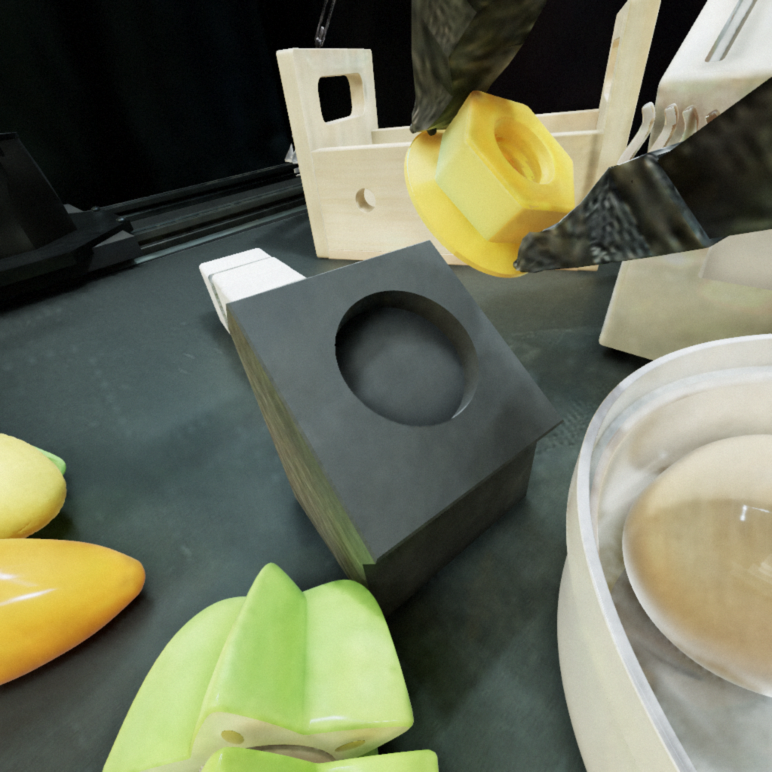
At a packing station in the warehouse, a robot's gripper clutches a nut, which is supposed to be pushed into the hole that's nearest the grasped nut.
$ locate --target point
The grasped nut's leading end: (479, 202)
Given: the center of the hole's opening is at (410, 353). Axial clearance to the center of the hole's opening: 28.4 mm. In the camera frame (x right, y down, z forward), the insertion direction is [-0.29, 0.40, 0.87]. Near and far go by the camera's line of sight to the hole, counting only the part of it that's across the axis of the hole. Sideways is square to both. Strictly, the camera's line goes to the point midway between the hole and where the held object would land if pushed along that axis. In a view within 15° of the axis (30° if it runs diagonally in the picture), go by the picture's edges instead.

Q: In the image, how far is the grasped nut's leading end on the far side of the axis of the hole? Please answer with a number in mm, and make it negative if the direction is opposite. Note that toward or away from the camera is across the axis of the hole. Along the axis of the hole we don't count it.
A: 19.9

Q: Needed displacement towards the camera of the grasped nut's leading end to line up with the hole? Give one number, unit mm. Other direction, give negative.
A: 19.9

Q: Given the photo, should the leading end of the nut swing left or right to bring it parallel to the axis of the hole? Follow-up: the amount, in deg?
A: Right, 9.8 deg

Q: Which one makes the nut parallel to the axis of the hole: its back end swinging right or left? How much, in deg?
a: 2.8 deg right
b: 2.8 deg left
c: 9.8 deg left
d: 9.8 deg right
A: c

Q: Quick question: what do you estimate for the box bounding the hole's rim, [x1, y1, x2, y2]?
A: [335, 290, 478, 426]

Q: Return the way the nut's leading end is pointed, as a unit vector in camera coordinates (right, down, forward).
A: [-0.44, 0.31, 0.84]

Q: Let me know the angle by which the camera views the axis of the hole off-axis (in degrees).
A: 35.7 deg

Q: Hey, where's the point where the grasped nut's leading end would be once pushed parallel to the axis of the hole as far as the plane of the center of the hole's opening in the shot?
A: (425, 289)
